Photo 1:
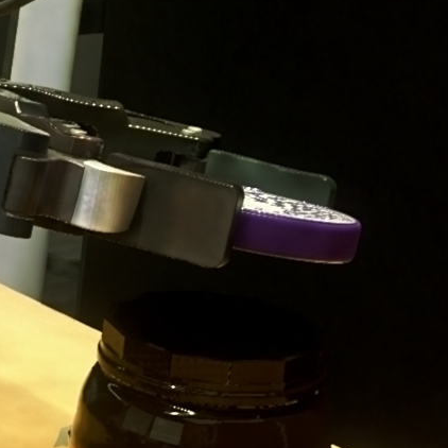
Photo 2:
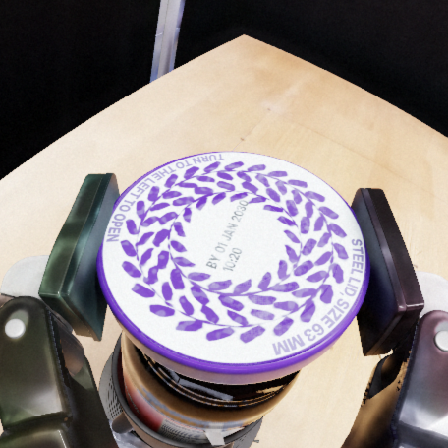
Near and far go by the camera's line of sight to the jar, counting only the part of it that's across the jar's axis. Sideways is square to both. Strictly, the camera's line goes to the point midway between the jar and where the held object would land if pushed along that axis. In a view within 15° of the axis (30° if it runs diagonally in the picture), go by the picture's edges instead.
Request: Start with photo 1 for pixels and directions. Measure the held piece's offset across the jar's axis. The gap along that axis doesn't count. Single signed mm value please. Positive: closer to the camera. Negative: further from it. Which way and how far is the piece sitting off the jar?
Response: -5.7
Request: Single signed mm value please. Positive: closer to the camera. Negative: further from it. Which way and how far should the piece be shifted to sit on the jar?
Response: 5.7
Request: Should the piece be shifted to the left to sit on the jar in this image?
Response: Yes
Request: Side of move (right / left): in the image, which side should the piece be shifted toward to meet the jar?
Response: Left
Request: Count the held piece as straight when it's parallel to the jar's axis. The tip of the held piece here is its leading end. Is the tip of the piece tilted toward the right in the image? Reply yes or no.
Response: no
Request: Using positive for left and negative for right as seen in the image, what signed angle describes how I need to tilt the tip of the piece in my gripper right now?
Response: -5°
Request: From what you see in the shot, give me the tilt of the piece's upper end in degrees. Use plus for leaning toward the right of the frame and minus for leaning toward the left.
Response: 5°
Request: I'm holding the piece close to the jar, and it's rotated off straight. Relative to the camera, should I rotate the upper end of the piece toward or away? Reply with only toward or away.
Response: toward
